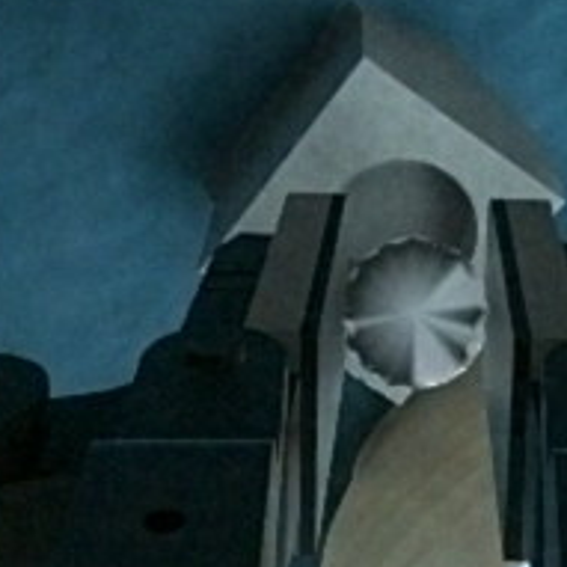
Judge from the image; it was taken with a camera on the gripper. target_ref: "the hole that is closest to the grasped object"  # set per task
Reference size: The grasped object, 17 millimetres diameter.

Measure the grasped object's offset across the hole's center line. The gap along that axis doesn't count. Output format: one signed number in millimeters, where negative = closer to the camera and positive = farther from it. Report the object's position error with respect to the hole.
-5

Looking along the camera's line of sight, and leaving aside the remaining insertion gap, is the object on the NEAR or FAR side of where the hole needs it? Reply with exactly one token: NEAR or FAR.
NEAR

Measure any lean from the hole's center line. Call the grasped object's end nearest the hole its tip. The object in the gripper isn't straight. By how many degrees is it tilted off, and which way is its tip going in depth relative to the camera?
25°, tip away from the camera

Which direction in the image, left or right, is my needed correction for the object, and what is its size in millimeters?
Left, 1 mm

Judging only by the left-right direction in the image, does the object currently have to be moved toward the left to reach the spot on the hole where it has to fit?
Yes
